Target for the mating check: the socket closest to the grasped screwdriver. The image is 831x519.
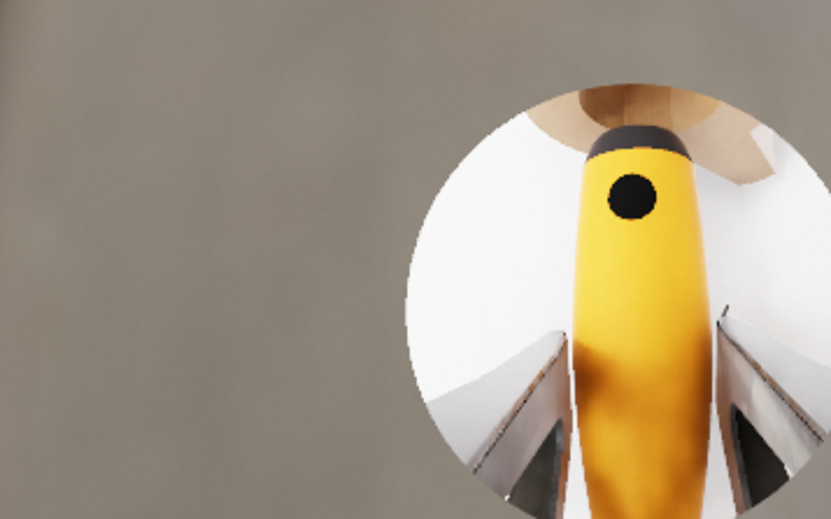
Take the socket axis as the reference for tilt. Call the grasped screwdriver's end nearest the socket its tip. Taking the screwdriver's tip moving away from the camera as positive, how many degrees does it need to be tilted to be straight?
6°

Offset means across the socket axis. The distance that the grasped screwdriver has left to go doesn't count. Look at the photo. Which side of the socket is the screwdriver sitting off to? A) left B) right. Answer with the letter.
A

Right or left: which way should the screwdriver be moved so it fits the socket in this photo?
right

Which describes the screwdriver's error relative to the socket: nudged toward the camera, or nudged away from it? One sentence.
It's nudged away from the camera.

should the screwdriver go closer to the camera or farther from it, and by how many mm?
closer to the camera, 10 mm

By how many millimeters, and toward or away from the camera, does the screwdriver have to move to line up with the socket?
10 mm toward the camera.
